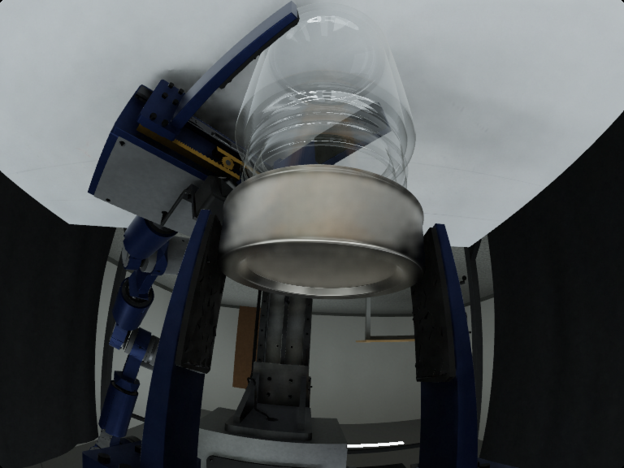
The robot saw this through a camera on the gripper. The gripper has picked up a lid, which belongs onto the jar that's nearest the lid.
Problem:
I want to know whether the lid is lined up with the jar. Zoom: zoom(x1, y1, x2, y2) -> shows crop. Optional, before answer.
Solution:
zoom(200, 100, 480, 380)
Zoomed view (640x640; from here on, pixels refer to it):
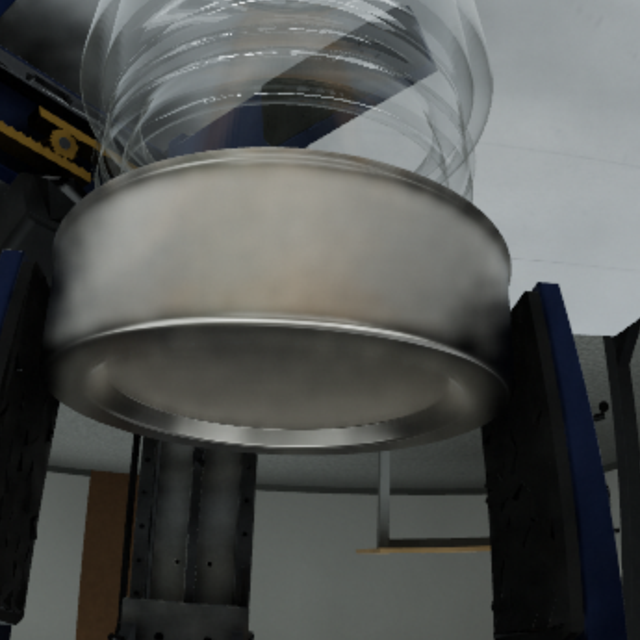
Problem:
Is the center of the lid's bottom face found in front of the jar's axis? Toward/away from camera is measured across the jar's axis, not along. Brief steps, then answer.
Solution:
Leading end at (280,289), jar at (281,221)
Gap along the axis ≈ 9.1 mm
Pushed straight on, it lands at (282,240)
Its miss has a component of 18.6 px away from the viewer
Scale that way ≈ 3.06 px/mm
Offset = 18.6 / 3.06 = 6.1 mm
Answer: No
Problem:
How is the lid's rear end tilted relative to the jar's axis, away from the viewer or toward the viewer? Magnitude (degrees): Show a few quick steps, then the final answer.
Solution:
If it were straight, the lid would be seen about 65° from end-on
It's seen about 64° from end-on
Its rear end leans 65 - 64 = 1° toward the viewer, so its leading end points away from the viewer
Answer: Toward, 1°
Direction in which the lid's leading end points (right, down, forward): [0.06, -0.91, 0.41]
